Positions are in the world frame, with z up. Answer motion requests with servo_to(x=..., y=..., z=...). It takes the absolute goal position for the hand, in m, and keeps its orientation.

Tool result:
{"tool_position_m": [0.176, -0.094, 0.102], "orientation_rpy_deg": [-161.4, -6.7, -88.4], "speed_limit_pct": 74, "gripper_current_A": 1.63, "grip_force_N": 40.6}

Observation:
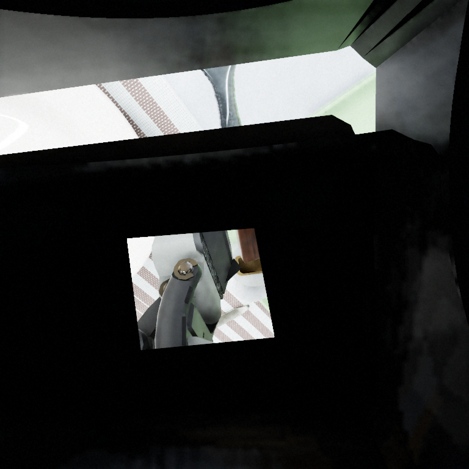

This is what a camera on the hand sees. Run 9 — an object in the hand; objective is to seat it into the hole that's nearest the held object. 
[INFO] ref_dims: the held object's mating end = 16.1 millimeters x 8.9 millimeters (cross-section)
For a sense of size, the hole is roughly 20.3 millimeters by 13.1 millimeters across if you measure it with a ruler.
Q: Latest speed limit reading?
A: 74%
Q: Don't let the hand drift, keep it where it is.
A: servo_to(x=0.176, y=-0.094, z=0.102)
